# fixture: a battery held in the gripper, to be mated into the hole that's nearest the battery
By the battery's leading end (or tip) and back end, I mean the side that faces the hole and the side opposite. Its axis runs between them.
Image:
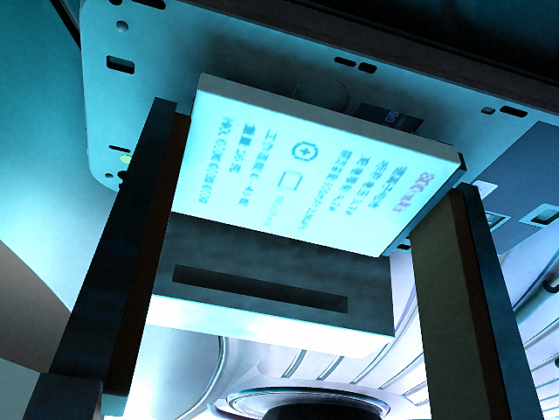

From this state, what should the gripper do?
Swing the battery's back end 6 deg down in the image, pivoting on its leading end. Shift the battery 5 mm right. Then push it straight in.
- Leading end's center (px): x=282, y=229
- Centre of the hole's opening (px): x=263, y=289
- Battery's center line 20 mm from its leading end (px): x=315, y=171
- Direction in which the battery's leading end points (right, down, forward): [-0.31, 0.60, 0.74]
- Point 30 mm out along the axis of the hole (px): x=296, y=241
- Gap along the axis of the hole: 34 mm
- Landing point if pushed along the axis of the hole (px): x=248, y=287
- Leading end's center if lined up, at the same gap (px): x=302, y=232
